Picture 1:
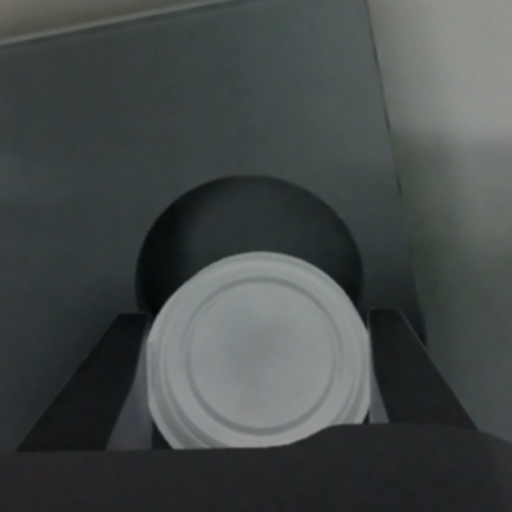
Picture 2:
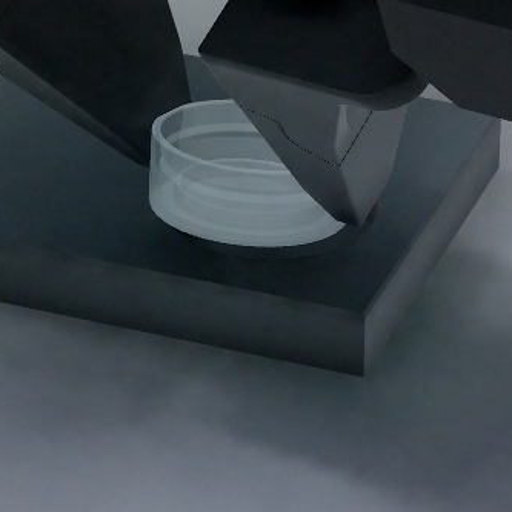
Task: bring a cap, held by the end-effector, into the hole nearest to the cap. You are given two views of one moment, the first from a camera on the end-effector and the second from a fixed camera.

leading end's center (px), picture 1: (261,355)
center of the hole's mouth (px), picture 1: (249,286)
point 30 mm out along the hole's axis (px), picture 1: (241,366)
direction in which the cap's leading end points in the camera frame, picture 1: [0.00, -0.07, 1.00]
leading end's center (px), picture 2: (248,210)
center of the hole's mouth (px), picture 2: (270,202)
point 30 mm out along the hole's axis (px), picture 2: (272,23)
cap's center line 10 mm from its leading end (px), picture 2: (254,146)
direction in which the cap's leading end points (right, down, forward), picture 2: [-0.08, 0.92, 0.38]
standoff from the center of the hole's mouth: 4 mm
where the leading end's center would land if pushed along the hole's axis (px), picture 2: (248,232)
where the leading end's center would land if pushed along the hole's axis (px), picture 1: (262,346)
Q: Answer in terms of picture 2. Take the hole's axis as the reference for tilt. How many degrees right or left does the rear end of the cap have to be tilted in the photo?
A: 4° left.
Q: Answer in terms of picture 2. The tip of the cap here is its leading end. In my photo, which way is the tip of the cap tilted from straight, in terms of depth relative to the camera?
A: Toward the camera
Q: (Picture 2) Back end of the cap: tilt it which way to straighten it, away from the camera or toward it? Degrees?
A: Toward the camera, 9°
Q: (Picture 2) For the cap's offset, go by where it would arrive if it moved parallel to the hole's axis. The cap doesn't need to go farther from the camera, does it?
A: Yes, it does.
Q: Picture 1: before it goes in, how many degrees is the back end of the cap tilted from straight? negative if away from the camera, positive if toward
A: +10°
